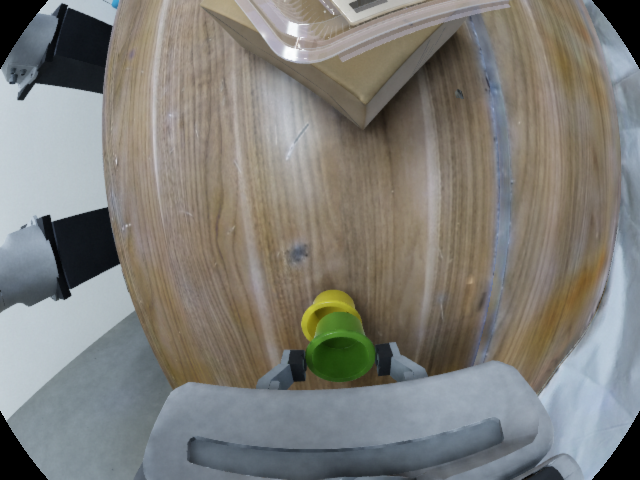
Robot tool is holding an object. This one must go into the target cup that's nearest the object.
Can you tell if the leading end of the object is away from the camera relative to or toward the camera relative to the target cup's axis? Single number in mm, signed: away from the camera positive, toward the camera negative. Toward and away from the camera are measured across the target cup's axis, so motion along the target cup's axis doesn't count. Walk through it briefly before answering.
Leading end at (339, 331), target cup at (331, 327)
Gap along the axis ≈ 13.0 mm
Pushed straight in, it lands at (340, 322)
Its miss has a component of 6.0 px toward the camera
Scale that way ≈ 0.91 px/mm
Offset = 6.0 / 0.91 = 6.6 mm
=> -6.6
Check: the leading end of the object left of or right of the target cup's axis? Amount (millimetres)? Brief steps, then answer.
Leading end at (339, 331), target cup at (331, 327)
Gap along the axis ≈ 13.0 mm
Pushed straight in, it lands at (340, 322)
Its miss has a component of 8.1 px right
Scale that way ≈ 1.13 px/mm
Offset = 8.1 / 1.13 = 7.2 mm
=> right, 7.2 mm
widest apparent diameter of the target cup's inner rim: 49 px
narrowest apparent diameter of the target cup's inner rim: 39 px
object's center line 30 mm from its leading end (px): (340, 353)
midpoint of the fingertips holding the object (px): (340, 353)
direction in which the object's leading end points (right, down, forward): [0.05, -0.25, 0.97]
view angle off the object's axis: 36°
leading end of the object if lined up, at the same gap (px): (330, 336)
